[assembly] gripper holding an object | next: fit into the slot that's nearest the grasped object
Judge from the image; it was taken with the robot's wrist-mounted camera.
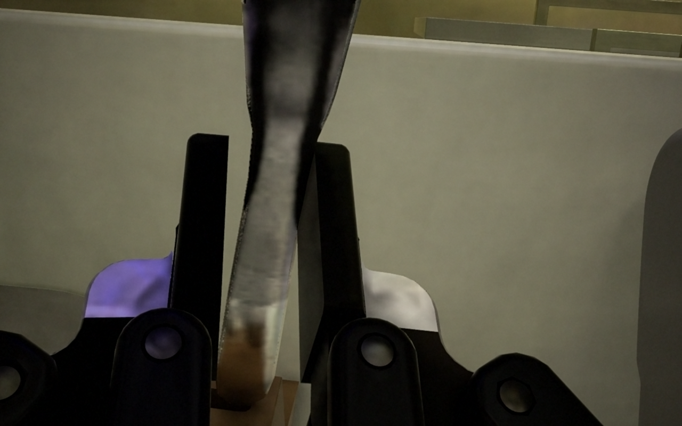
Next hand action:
Tilt the object's back end 7° left and 9° farther from the camera, pivoting on its leading end. Turn it 8° clockwise, as seen from its back end. Shift the object 4.9 mm left and 2.2 mm farther from the camera. Then guide it straight in.
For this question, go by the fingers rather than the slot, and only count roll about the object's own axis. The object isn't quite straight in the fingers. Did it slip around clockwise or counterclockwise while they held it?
It slipped around clockwise, 2 degrees.
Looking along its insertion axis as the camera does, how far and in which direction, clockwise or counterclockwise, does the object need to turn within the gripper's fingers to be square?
It needs to turn 2° counterclockwise in the fingers.
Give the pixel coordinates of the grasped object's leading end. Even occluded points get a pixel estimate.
(240, 400)
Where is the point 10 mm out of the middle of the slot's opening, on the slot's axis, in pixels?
(219, 380)
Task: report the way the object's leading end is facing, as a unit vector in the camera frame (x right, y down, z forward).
[-0.17, 0.61, 0.77]
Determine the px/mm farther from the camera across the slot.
3.0
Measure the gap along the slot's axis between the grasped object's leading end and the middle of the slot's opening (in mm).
1.1
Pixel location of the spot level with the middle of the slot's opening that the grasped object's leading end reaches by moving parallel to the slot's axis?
(240, 402)
